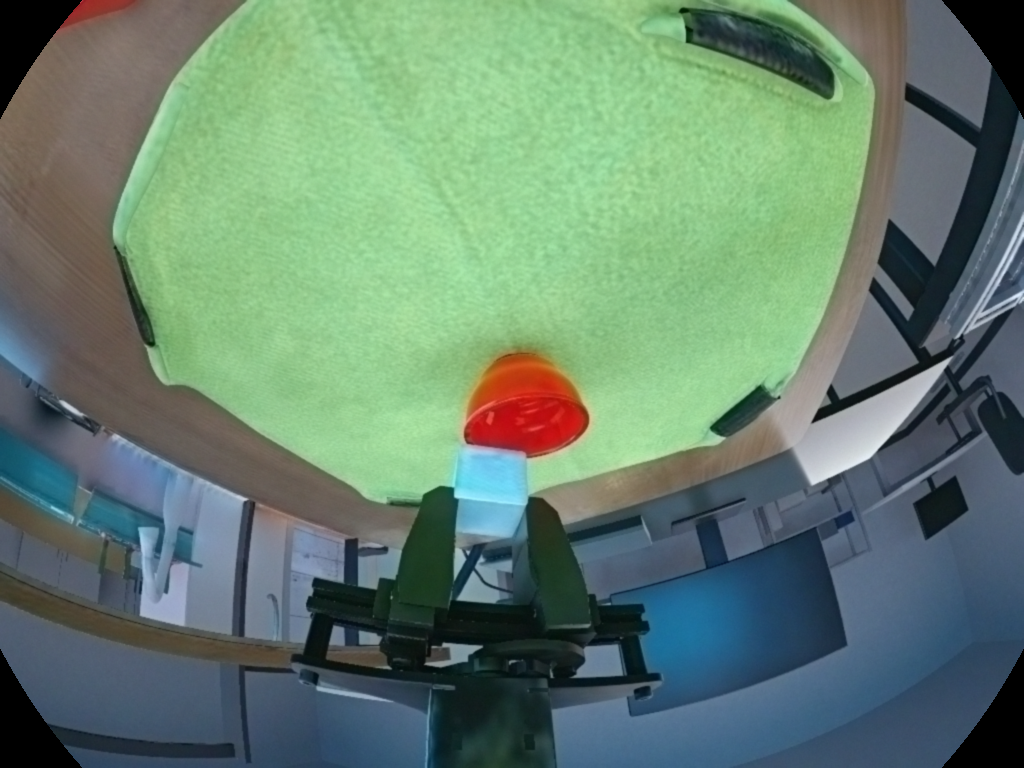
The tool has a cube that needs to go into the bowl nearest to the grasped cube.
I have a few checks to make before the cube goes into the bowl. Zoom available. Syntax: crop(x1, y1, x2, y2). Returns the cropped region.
crop(270, 290, 630, 650)
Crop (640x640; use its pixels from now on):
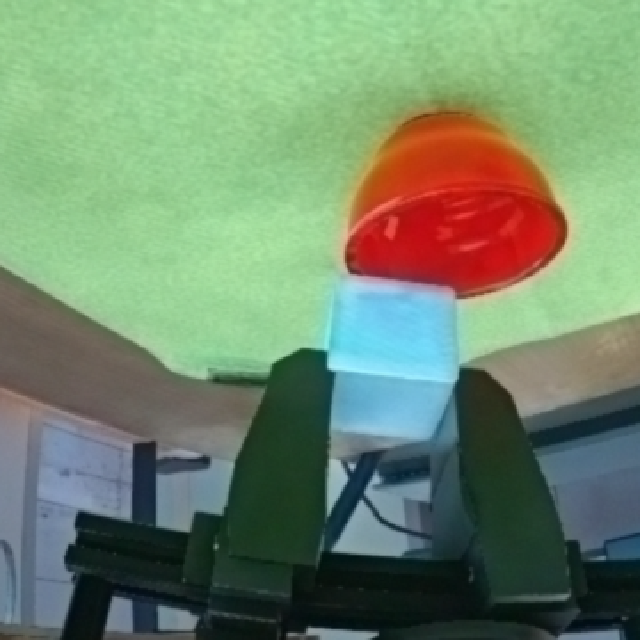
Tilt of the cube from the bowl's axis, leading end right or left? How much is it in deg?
5° right
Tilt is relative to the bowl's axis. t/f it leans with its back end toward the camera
true
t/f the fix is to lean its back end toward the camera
false
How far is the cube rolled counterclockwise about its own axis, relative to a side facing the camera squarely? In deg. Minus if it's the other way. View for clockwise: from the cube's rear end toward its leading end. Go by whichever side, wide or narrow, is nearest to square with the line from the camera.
-8
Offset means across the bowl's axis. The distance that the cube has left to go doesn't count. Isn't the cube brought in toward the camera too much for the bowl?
No
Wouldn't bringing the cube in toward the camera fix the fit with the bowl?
Yes
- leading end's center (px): (387,313)
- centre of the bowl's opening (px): (457,252)
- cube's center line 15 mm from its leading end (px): (385,372)
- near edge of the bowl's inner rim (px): (456,197)
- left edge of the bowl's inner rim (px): (356,265)
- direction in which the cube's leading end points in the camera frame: [-0.01, -0.64, 0.77]
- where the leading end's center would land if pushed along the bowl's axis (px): (383,277)
